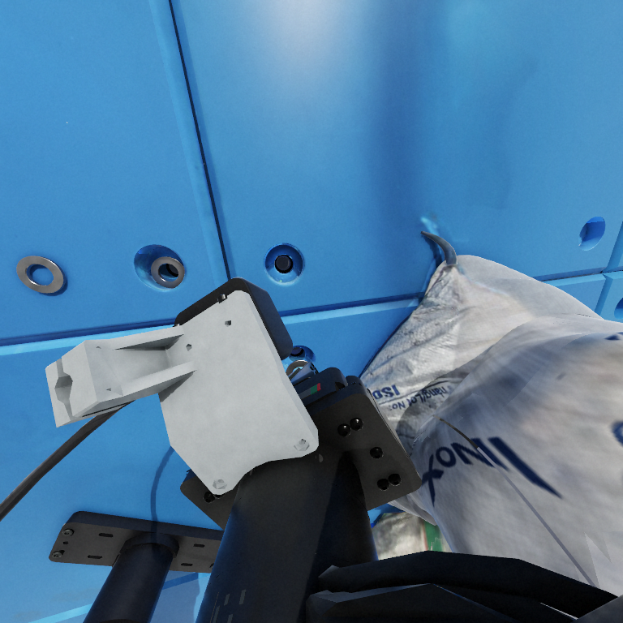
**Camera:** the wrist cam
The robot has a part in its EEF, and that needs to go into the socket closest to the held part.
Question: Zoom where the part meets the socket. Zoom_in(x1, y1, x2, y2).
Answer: zoom_in(230, 320, 330, 420)
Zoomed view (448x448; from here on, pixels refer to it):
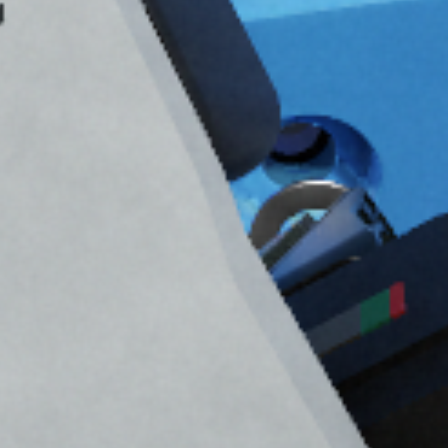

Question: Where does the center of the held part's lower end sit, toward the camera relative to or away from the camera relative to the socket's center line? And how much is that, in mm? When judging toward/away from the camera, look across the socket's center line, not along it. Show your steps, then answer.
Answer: Leading end at (314, 241), socket at (305, 185)
Gap along the axis ≈ 27.3 mm
Pushed straight in, it lands at (303, 179)
Its miss has a component of 5.8 px toward the camera
Scale that way ≈ 3.43 px/mm
Offset = 5.8 / 3.43 = 1.7 mm
Answer: Toward, 1.7 mm

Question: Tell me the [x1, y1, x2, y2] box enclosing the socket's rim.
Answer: [227, 115, 380, 252]

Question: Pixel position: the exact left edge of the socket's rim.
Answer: (226, 202)

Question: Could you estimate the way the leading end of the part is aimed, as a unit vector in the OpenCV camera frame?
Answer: [-0.09, -0.11, 0.99]

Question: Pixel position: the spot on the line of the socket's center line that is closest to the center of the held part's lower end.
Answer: (316, 247)

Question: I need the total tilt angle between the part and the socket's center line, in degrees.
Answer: 10 degrees
